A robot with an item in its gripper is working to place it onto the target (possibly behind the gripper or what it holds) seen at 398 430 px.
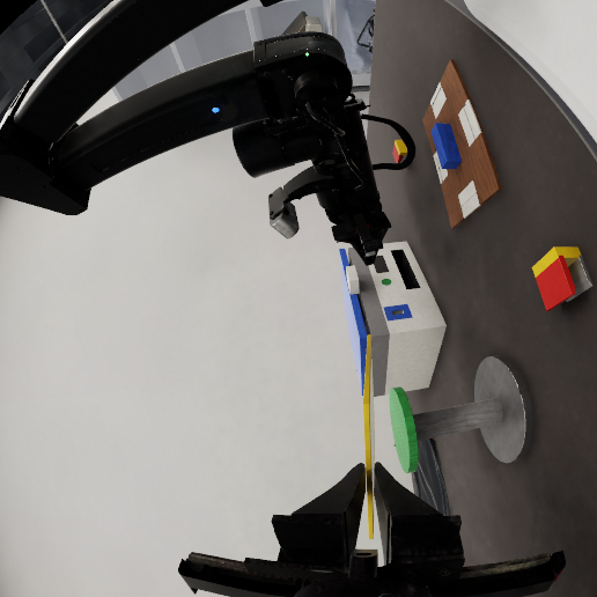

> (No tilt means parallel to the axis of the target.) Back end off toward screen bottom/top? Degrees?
Toward screen top, 8.2°

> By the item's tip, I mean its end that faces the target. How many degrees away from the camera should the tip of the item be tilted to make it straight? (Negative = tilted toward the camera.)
5.9°

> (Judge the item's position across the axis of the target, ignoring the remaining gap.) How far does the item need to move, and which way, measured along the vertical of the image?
9.0 mm toward the bottom
